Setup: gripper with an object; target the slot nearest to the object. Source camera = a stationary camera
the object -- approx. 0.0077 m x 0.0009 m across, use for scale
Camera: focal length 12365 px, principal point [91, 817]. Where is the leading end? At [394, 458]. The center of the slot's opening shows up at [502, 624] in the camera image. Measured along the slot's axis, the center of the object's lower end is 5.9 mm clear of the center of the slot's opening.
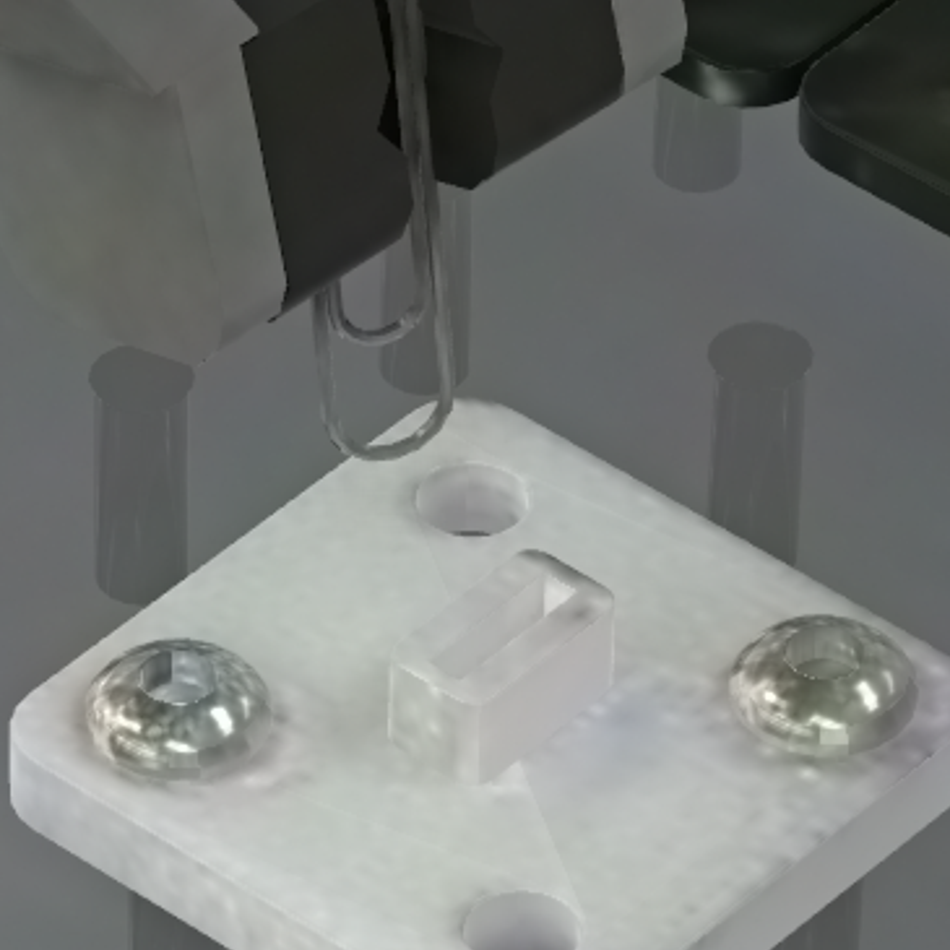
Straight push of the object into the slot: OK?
Not yet. Tilt the object's rear end 5 degrees right and 5 degrees closer to the camera, pivoting on its leading end. Turn it 30 degrees counterclockwise, as seen from its rear end. Move the object 6.1 mm right and 6.7 mm closer to the camera. Then slide it straight in.
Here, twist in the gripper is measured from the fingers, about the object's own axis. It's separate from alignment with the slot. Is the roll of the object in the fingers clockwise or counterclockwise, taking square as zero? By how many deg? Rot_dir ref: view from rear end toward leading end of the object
Clockwise, 25 degrees
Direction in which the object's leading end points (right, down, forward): [0.09, 0.79, 0.60]
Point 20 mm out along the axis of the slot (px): [510, 343]
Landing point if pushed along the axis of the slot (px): [392, 540]
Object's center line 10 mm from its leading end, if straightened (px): [396, 317]
